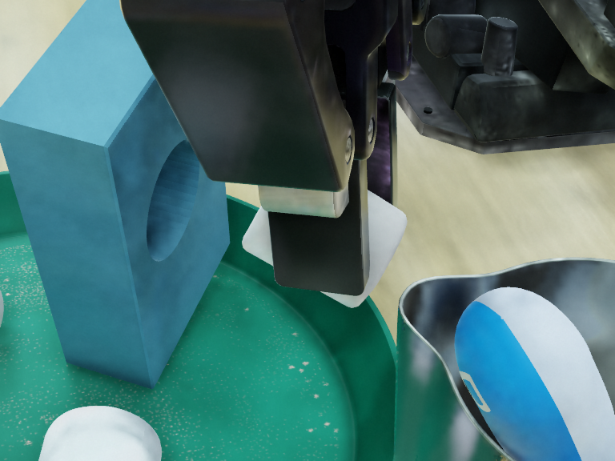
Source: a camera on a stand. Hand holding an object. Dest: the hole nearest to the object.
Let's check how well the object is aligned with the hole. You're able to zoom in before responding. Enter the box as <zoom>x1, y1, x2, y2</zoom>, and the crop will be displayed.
<zoom>120, 10, 490, 380</zoom>
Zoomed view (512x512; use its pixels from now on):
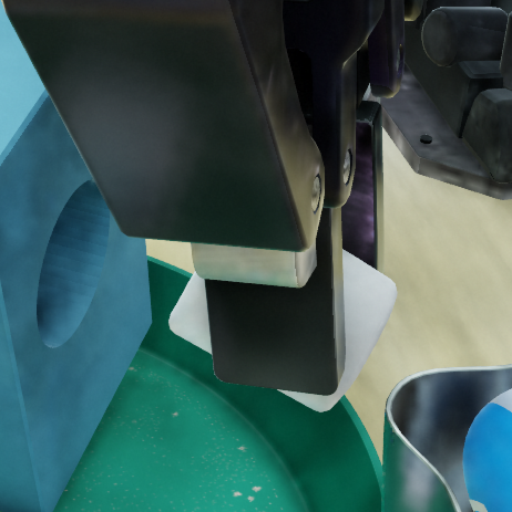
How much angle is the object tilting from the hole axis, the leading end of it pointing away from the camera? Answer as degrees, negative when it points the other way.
-16
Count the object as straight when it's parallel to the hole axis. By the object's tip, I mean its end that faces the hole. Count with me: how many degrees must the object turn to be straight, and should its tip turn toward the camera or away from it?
16 degrees, away from the camera.
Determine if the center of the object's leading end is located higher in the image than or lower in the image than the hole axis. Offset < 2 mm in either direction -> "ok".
higher
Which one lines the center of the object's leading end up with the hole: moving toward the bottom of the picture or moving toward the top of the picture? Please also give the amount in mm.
7.0 mm down
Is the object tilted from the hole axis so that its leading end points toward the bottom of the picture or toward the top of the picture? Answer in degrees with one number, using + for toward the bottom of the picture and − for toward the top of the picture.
-15
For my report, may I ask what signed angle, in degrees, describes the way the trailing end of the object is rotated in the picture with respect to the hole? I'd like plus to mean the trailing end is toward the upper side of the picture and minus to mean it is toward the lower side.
-15°
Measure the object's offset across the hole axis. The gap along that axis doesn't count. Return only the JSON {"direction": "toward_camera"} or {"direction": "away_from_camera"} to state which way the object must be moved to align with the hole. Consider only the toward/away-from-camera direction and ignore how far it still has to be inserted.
{"direction": "away_from_camera"}
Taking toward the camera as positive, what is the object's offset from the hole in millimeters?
4.4 mm
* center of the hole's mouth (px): [74, 264]
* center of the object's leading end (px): [203, 257]
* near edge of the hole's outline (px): [43, 257]
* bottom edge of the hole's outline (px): [52, 348]
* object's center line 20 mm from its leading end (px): [301, 315]
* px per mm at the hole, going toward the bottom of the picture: 5.5
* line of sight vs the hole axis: 70°
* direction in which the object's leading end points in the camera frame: [-0.86, -0.50, -0.06]
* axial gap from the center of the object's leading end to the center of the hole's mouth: 24.2 mm
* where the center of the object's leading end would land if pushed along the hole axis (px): [76, 224]
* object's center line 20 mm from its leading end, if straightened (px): [311, 286]
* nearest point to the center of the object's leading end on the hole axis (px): [199, 297]
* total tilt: 22°
